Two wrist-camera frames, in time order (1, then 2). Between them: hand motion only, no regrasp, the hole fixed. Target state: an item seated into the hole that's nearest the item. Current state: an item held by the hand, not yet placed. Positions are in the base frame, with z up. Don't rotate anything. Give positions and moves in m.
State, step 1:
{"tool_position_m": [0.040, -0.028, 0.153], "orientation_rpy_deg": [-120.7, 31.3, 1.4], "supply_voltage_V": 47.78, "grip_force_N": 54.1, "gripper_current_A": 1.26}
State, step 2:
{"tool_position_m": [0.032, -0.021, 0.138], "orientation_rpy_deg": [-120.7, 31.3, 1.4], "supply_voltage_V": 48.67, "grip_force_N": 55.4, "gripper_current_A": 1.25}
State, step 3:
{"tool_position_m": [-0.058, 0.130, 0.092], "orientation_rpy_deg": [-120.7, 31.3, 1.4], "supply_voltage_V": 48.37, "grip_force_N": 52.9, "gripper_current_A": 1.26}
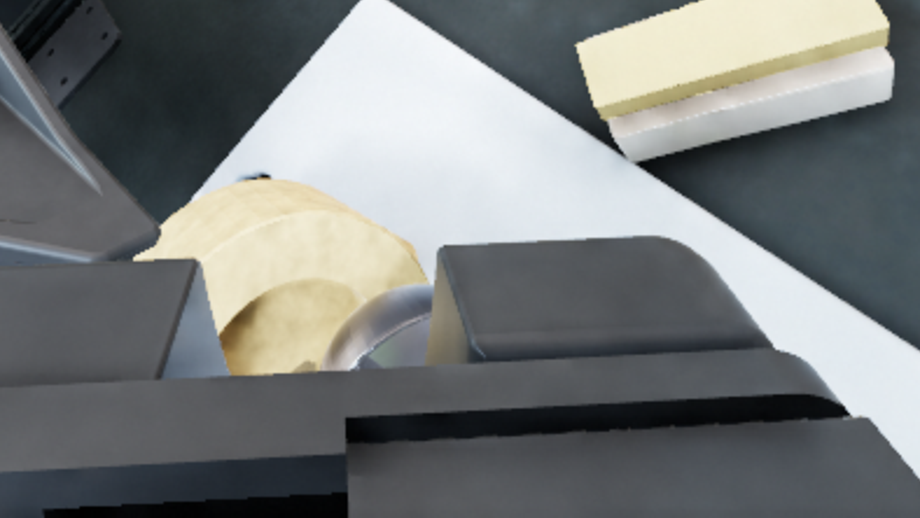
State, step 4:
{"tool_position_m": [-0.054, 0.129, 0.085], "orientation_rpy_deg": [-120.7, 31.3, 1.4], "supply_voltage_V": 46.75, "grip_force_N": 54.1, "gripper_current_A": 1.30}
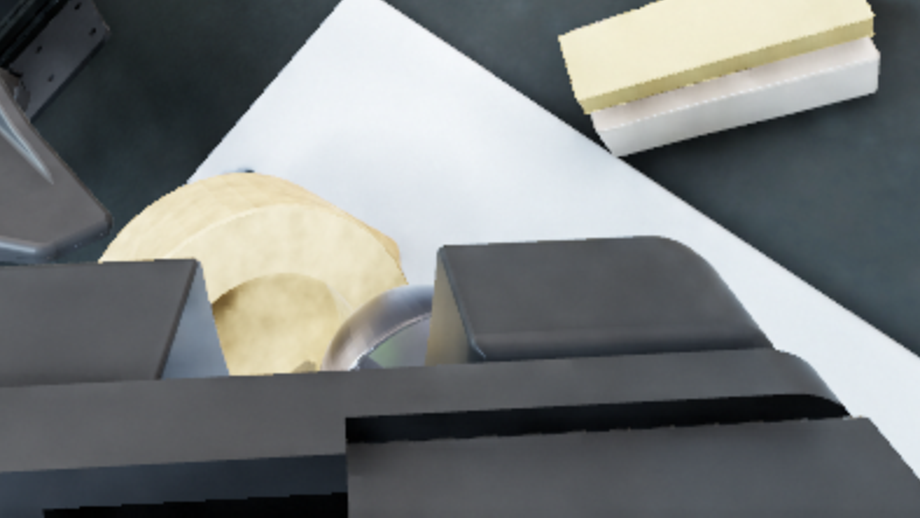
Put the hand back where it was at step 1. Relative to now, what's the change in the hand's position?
[0.094, -0.157, 0.068]

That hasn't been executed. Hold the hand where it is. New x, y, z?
[-0.054, 0.129, 0.085]
